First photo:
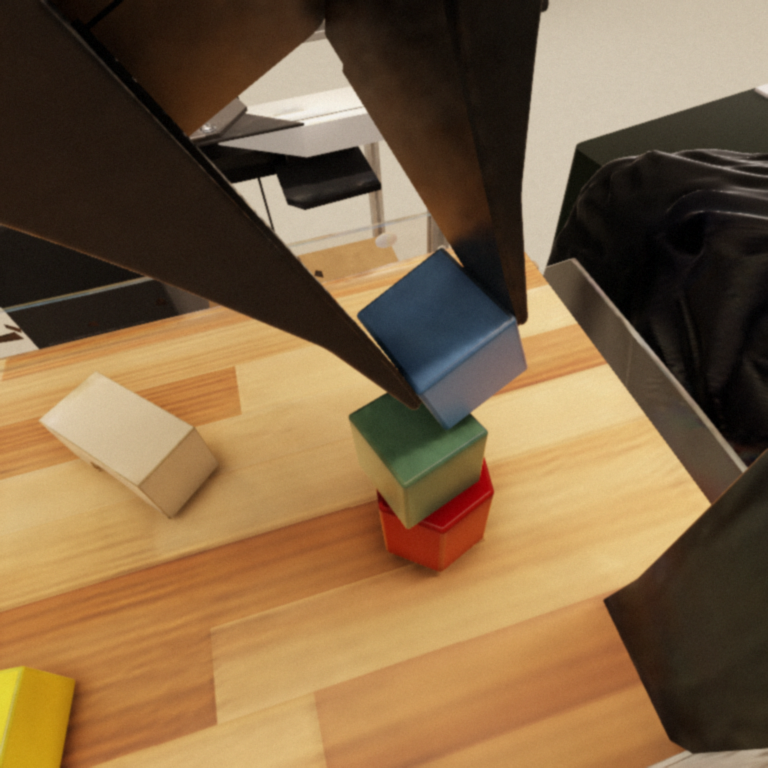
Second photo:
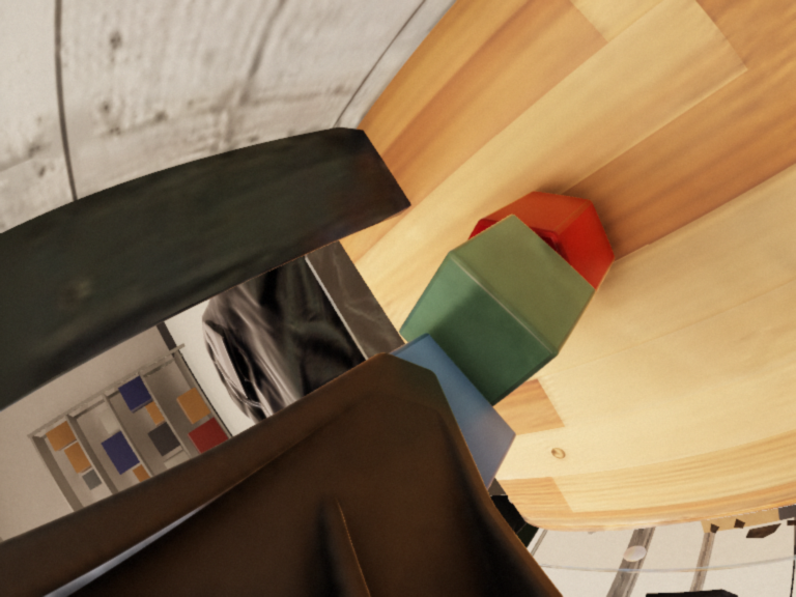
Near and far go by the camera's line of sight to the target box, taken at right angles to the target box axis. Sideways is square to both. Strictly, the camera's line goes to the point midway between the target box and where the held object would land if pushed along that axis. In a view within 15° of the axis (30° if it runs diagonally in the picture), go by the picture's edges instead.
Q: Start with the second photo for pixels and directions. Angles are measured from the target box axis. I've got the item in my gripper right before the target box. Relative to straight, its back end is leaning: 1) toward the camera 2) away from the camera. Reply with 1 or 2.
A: 1
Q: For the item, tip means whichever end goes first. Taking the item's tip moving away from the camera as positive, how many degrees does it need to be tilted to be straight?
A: -21°
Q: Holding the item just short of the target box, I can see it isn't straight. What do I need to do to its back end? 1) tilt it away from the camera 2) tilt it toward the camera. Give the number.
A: 1
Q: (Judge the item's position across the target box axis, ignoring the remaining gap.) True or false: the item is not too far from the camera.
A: False
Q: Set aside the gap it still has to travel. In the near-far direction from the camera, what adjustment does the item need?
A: Move it nearer the camera.
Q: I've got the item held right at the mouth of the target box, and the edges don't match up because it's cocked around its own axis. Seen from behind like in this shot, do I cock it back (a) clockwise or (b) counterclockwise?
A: b
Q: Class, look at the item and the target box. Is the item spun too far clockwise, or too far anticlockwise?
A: clockwise
